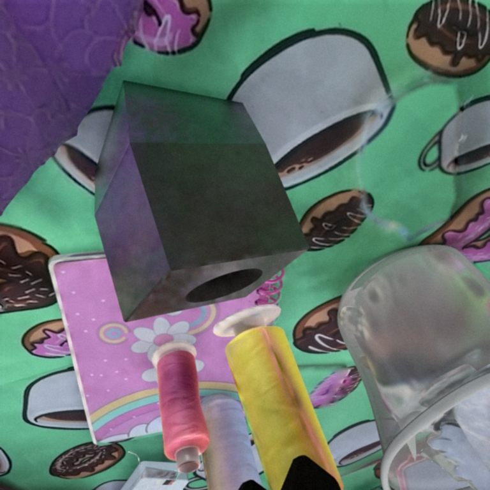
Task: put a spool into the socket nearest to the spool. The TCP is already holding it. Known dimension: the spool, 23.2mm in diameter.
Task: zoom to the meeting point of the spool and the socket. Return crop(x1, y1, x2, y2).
crop(130, 170, 420, 460)
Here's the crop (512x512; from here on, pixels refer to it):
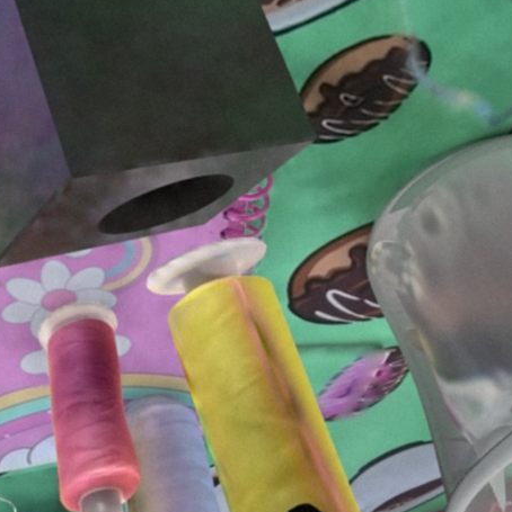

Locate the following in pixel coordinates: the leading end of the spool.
[205, 263]

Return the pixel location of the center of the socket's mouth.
[166, 205]

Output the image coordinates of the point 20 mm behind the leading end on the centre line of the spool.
[242, 368]

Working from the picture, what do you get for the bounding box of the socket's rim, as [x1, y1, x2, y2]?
[97, 174, 234, 234]

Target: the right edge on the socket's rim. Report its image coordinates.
[235, 180]

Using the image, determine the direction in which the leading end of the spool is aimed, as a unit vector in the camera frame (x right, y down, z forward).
[-0.32, -0.84, 0.43]

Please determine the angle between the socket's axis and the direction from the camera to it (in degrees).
76

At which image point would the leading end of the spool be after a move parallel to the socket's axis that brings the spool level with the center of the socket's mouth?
[182, 200]

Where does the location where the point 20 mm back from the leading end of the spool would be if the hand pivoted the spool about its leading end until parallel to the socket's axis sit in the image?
[244, 369]

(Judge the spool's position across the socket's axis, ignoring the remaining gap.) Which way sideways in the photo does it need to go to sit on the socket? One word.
left

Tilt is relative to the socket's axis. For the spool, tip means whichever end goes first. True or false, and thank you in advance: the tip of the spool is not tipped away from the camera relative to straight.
False

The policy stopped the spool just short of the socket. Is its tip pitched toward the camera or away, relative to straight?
Its tip is pitched away from the camera.

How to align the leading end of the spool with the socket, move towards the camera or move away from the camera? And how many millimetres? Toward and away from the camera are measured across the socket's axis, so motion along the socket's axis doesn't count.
0.3 mm towards

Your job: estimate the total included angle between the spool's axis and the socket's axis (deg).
7
